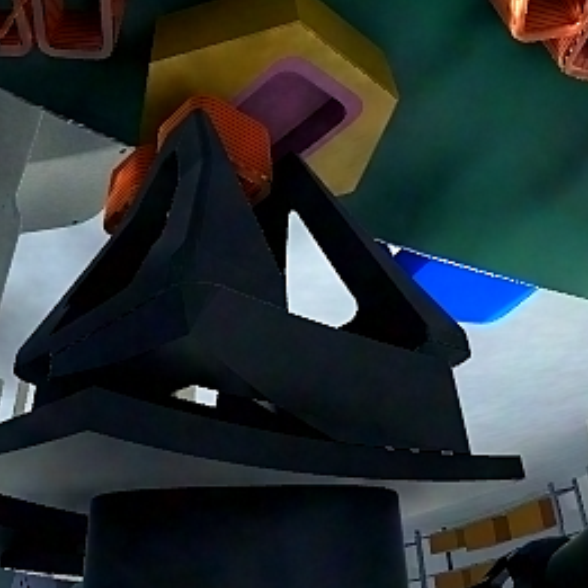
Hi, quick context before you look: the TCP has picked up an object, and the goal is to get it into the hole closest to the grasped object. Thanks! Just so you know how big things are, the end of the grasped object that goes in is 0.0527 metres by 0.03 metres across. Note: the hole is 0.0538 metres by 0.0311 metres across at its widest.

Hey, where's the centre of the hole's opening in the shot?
(263, 136)
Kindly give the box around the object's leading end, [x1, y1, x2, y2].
[104, 86, 276, 213]
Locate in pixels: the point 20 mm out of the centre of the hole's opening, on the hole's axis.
(266, 182)
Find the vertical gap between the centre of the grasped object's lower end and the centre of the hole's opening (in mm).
7.7 mm
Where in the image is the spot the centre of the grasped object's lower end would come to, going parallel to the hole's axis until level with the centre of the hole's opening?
(187, 140)
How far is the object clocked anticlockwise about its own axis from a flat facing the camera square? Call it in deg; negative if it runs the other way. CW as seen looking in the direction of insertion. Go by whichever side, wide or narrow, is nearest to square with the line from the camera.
-36
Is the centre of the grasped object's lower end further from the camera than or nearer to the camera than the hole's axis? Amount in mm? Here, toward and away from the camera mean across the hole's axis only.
Further, 1.3 mm
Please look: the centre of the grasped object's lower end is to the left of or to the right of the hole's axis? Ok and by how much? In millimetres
Left, 25.0 mm
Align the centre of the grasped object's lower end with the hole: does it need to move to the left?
No
